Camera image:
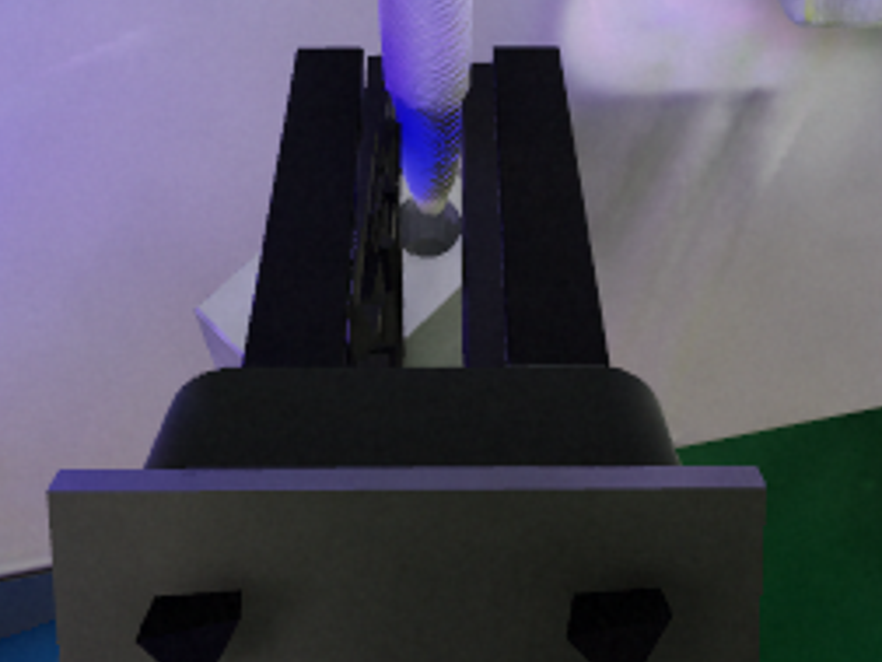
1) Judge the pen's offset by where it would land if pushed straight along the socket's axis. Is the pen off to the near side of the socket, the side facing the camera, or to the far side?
near

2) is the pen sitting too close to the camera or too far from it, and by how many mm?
too close to the camera, 7.2 mm

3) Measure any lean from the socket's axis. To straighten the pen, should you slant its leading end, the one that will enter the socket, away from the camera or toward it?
toward
